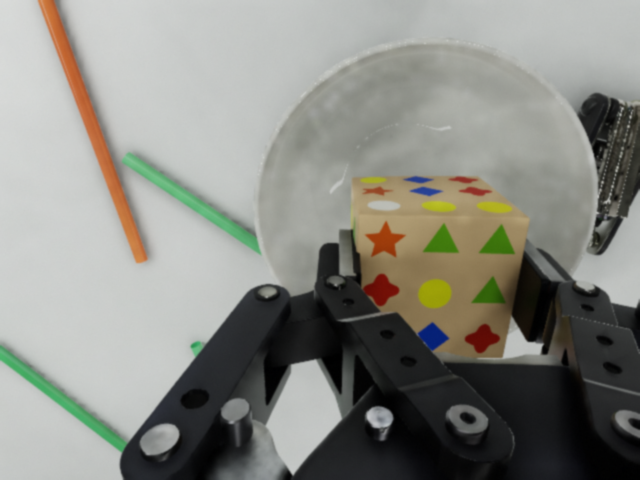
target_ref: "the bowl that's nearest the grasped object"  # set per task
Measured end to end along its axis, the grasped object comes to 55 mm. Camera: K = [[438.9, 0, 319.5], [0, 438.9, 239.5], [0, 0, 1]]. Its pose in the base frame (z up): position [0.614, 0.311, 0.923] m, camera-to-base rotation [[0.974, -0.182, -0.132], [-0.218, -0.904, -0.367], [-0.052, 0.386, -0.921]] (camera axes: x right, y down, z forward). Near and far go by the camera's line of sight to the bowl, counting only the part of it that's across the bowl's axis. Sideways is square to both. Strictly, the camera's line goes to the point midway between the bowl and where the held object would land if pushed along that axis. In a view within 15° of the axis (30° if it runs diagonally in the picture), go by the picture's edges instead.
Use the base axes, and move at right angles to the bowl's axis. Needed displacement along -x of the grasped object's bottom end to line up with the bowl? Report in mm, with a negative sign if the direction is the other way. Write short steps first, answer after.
Move right ≈ 6.1 mm, along [0.98, 0.21, 0.00]
Move farther from the camera ≈ -2.2 mm, along [0.21, -0.98, 0.00]
x: 6.1 × 0.98 + -2.2 × 0.21 = 5.5 mm
Answer: -5.5
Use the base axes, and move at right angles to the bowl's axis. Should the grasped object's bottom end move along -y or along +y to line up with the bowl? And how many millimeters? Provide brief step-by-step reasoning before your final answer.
Move right ≈ 6.1 mm, along [0.98, 0.21, 0.00]
Move farther from the camera ≈ -2.2 mm, along [0.21, -0.98, 0.00]
y: 6.1 × 0.21 + -2.2 × -0.98 = 3.4 mm
Answer: 3.4 mm +y
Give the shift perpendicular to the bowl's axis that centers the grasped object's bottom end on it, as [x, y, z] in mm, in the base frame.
[5.5, 3.5, 0.0]
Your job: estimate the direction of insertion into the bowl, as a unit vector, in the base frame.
[0.00, 0.00, -1.00]
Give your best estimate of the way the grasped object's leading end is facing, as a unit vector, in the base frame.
[-0.01, -0.02, -1.00]
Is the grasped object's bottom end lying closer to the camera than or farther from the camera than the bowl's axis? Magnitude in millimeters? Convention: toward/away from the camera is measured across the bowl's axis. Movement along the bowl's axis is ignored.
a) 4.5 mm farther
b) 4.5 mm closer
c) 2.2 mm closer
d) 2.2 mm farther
d
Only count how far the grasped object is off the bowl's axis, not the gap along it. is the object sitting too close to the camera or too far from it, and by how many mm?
too far from the camera, 2.2 mm
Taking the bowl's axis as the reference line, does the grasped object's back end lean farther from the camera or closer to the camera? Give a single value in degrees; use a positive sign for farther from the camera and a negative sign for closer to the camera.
-1
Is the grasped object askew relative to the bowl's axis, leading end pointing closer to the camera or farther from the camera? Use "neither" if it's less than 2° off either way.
neither
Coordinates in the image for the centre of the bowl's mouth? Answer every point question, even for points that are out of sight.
(420, 221)
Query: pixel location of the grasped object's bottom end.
(410, 234)
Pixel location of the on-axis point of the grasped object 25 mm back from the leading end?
(419, 256)
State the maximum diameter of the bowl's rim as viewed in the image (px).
331
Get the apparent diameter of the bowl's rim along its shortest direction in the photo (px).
303
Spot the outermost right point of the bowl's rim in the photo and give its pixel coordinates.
(587, 154)
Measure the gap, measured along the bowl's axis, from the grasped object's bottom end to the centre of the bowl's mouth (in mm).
4.4
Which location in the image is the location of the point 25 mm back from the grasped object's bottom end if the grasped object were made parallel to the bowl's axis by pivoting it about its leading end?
(419, 257)
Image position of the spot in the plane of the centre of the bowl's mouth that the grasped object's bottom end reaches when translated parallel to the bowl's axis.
(409, 230)
